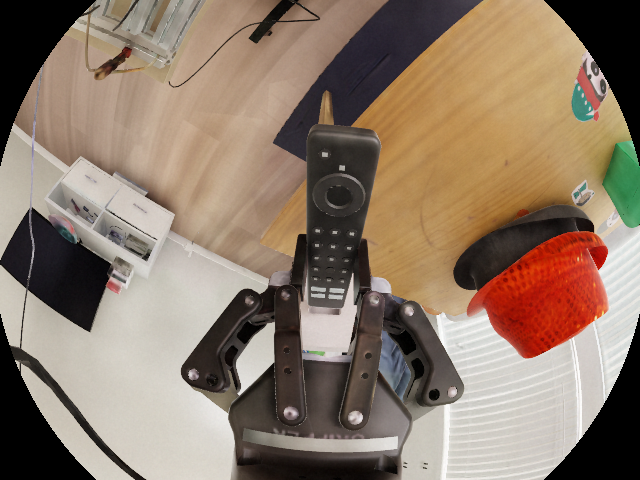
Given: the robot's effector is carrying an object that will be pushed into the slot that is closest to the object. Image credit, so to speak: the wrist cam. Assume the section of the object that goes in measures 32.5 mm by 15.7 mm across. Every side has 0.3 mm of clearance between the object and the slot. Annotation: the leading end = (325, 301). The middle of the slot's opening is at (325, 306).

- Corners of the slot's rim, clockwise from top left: (309, 298), (341, 300), (341, 315), (308, 313)
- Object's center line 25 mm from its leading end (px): (327, 286)
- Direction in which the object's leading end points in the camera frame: [-0.04, 0.69, 0.72]

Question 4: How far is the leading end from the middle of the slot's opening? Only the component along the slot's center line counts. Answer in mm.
Can't tell exactly from this far: roughly 10 to 35 mm. A closer look would help.
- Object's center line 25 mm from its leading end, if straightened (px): (327, 290)
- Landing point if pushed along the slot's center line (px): (324, 310)

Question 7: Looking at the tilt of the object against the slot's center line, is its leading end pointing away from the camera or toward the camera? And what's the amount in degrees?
Toward, 7°

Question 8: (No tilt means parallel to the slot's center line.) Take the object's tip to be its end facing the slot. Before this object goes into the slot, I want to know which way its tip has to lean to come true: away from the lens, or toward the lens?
Away from the lens

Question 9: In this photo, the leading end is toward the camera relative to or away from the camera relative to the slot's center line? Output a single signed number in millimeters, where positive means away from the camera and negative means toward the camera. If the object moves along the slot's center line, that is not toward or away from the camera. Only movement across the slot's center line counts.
-4.5

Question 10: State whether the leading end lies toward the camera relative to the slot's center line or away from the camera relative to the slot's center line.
Toward
